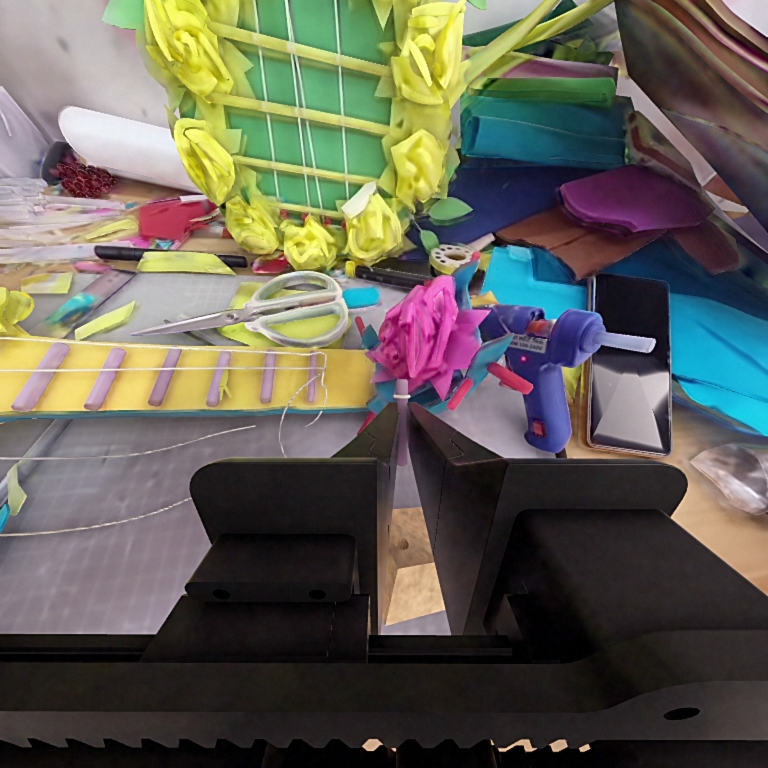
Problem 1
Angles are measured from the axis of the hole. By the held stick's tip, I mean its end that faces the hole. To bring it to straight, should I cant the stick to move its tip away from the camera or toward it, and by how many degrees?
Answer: Tip away from the camera, 4°

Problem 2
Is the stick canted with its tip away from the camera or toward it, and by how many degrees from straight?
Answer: Tip toward the camera, 4°

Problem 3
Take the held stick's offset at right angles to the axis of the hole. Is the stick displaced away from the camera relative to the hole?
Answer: Yes

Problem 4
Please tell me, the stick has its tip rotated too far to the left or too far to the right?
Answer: Too far to the right.

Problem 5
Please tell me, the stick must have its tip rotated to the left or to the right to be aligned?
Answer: To the left.

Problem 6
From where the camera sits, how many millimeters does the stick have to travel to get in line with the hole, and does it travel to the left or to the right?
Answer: 7 mm, to the right

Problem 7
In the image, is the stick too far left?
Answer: Yes
